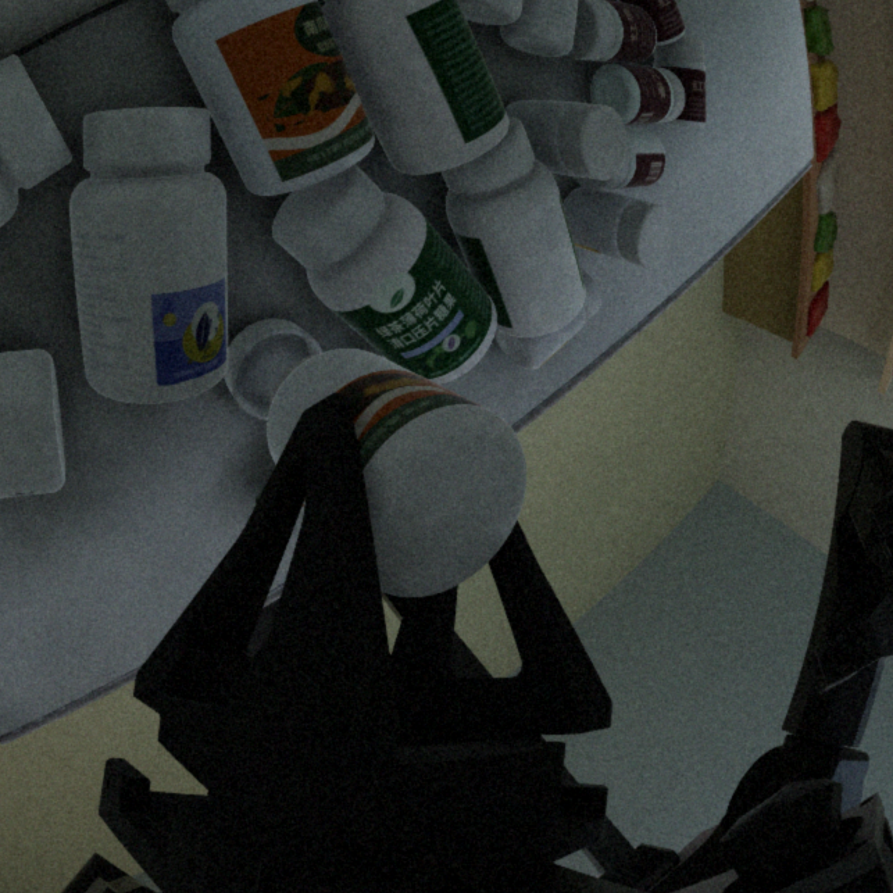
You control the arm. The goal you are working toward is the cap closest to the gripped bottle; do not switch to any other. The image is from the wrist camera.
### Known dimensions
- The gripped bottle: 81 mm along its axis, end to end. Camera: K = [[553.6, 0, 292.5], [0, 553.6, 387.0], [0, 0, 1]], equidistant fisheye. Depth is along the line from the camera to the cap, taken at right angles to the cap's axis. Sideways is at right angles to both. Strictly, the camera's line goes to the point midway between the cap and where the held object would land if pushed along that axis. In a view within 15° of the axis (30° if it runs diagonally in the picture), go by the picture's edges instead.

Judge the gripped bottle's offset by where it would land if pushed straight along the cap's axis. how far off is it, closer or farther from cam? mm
closer, 4.1 mm
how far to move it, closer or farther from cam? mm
farther, 4.1 mm
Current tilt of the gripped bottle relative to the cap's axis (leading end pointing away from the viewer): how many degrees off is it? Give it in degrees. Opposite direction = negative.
8
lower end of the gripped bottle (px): [316, 403]
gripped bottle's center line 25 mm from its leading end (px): [347, 429]
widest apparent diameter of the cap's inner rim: 91 px
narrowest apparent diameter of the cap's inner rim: 77 px
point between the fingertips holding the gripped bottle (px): [402, 436]
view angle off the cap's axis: 32 degrees
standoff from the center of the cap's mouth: 34.9 mm
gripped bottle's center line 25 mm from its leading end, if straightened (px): [350, 439]
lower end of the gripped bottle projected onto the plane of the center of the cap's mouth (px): [279, 365]
